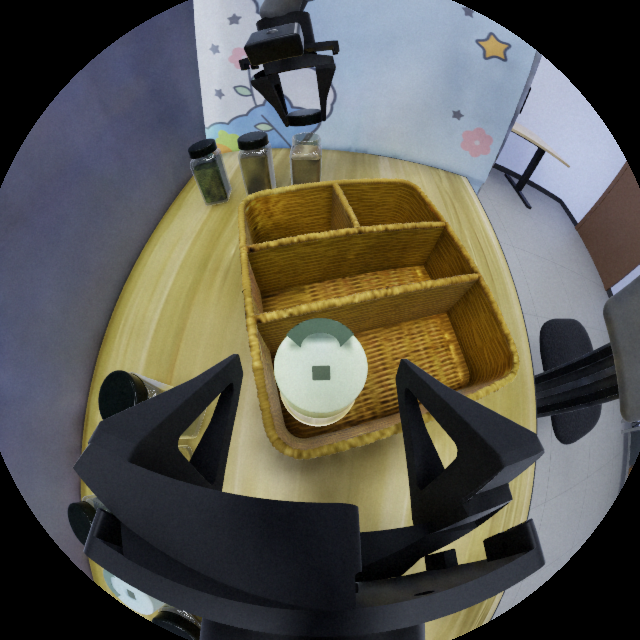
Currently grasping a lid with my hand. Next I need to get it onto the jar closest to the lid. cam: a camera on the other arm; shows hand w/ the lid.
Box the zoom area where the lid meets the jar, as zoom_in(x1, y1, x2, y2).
zoom_in(260, 80, 360, 180)
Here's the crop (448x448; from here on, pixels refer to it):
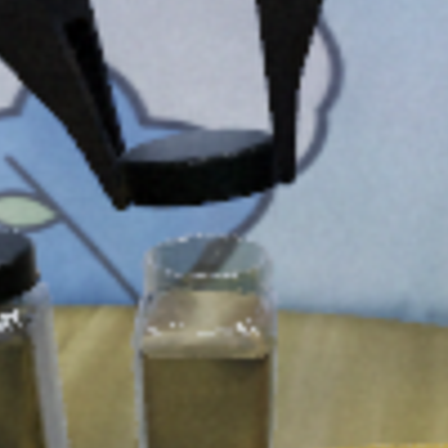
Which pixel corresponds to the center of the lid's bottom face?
(202, 186)
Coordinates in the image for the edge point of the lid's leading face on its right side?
(283, 177)
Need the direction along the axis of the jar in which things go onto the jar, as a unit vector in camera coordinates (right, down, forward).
[-0.02, 0.41, 0.91]
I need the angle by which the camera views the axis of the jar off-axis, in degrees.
68
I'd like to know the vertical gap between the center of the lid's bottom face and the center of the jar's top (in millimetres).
24.8
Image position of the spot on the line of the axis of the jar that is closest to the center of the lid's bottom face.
(205, 179)
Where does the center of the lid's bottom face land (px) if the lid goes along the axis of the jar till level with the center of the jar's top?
(204, 262)
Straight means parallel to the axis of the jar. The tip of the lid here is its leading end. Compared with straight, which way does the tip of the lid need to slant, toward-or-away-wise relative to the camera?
Away from the camera
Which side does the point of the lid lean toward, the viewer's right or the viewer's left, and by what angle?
The viewer's right, 7°
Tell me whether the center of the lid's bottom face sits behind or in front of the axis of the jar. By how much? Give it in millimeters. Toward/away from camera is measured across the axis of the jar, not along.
Unclear from this view: probably between 20.0 mm in front and 4.0 mm in front. I'd look again from closer, or from another side.
